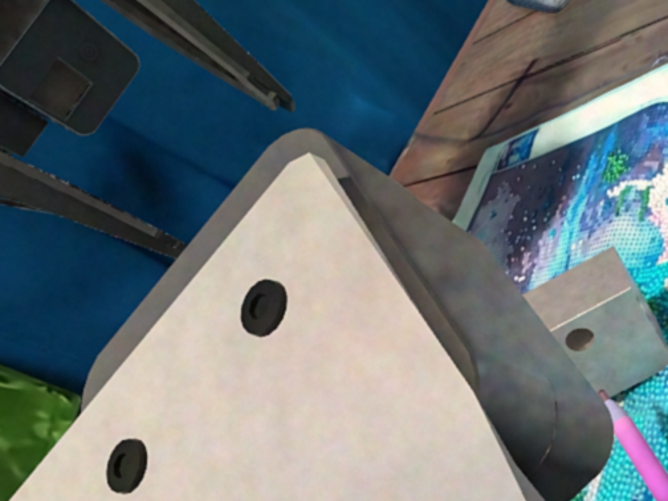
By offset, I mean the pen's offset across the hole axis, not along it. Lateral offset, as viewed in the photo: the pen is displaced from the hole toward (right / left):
Right

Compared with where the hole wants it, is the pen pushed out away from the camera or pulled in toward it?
Pushed out

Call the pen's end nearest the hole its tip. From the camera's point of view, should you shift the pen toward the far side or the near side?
The near side

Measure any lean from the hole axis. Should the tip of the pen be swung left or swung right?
It should be swung right.

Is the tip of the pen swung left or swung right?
It's swung left.

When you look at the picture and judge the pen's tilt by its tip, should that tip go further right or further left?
The tip should go further right.
